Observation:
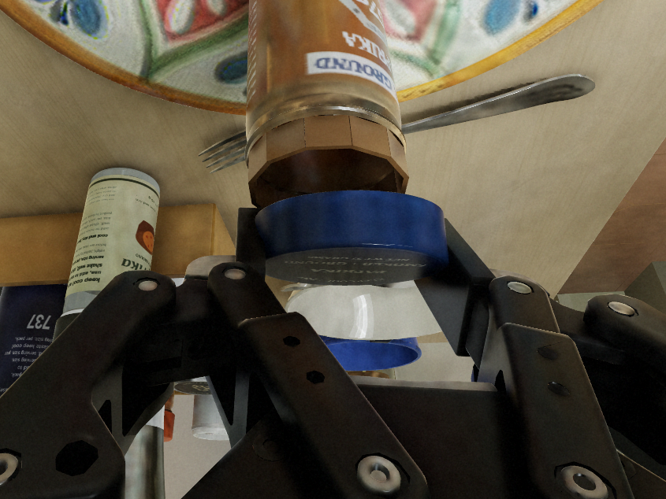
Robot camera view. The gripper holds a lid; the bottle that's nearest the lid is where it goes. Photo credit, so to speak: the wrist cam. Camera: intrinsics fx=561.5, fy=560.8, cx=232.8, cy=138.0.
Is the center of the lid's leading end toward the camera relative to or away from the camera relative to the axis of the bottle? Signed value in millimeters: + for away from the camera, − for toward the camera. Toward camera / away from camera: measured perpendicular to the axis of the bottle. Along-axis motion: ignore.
3.8
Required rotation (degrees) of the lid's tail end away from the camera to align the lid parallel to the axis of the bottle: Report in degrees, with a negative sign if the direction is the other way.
-11
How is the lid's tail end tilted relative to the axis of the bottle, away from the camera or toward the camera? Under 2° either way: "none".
away
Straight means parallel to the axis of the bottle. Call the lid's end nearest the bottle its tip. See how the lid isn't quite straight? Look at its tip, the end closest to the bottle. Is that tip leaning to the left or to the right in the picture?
Right
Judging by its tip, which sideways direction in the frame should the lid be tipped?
Left
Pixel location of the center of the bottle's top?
[326, 192]
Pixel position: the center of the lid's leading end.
[346, 220]
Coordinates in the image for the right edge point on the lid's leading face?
[442, 217]
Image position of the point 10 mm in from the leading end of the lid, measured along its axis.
[348, 256]
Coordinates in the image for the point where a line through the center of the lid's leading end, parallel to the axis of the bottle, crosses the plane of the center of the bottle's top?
[344, 197]
